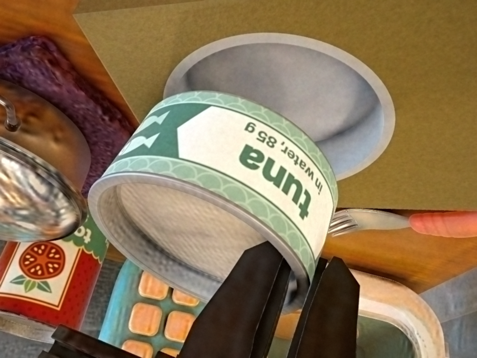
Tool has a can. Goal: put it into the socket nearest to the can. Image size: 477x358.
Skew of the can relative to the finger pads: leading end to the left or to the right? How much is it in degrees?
1° right

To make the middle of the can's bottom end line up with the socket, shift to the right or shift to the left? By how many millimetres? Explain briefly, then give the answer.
Leading end at (237, 170), socket at (275, 125)
Gap along the axis ≈ 18.5 mm
Pushed straight in, it lands at (246, 124)
Its miss has a component of 28.3 px to the left
Scale that way ≈ 3.03 px/mm
Offset = 28.3 / 3.03 = 9.3 mm
Answer: 9.3 mm right

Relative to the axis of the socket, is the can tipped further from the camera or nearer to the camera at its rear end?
nearer

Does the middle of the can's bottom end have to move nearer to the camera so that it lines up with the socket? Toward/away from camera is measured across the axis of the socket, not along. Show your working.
Leading end at (237, 170), socket at (275, 125)
Gap along the axis ≈ 18.5 mm
Pushed straight in, it lands at (246, 124)
Its miss has a component of 4.4 px further from the camera
Scale that way ≈ 1.92 px/mm
Offset = 4.4 / 1.92 = 2.3 mm
Answer: yes

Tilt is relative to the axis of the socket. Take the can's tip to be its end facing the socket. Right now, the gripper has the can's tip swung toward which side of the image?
Right

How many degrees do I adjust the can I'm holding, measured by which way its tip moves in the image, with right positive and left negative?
-13°

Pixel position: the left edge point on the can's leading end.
(145, 136)

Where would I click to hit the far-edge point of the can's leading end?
(229, 221)

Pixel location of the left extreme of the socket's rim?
(172, 107)

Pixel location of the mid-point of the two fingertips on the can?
(305, 267)

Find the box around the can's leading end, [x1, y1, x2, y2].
[145, 89, 339, 232]

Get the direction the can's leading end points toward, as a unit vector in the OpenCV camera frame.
[0.38, -0.74, 0.56]
